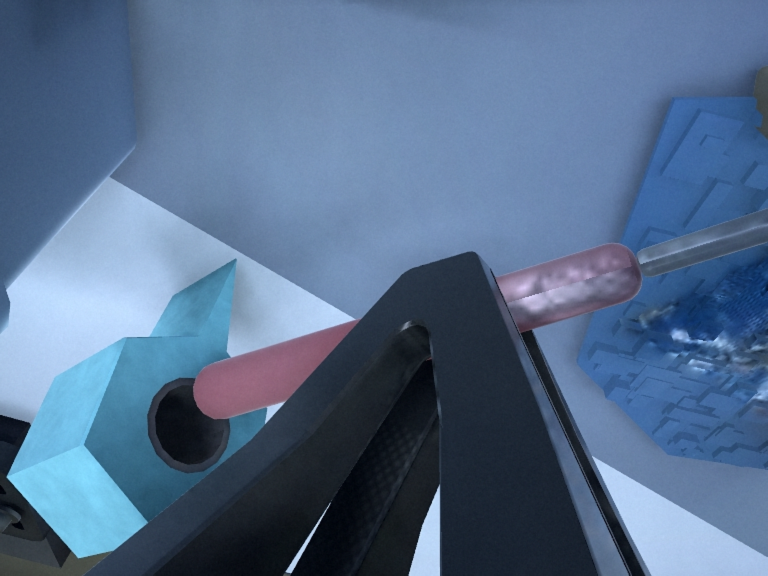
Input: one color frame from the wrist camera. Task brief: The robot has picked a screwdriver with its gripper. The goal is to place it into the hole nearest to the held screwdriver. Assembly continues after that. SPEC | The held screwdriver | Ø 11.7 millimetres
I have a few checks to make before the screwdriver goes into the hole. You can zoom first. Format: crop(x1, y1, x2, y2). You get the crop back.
crop(90, 310, 330, 550)
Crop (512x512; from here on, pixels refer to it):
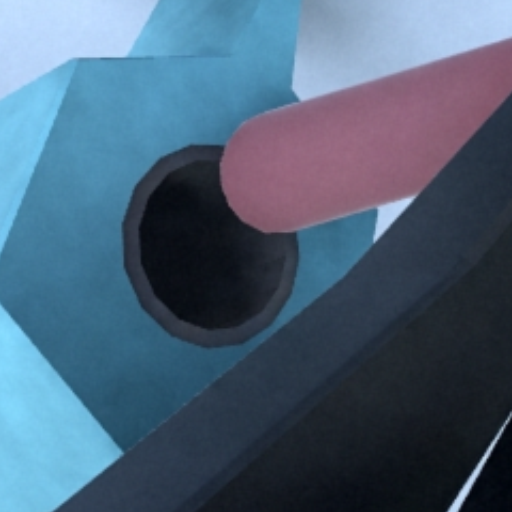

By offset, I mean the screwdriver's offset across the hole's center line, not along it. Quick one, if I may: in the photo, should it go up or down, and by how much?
Down, 4.3 mm

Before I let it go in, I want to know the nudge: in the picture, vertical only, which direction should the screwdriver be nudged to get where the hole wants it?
Down

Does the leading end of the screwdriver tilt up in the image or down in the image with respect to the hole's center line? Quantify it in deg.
3.8° up

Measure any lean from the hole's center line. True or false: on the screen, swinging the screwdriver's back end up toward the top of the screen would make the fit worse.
False

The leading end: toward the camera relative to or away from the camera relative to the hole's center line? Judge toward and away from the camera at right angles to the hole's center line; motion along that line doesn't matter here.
Away

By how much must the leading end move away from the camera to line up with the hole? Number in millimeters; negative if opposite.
-5.8

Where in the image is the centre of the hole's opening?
(216, 242)

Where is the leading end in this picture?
(258, 177)

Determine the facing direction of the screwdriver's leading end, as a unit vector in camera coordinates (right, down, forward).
[-0.82, 0.30, 0.48]

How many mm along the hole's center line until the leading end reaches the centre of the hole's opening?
1.4 mm

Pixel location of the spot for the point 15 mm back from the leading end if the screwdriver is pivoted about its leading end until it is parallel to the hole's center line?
(362, 134)

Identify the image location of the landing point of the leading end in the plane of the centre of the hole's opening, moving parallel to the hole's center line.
(249, 181)

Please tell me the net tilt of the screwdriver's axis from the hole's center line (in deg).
3.8
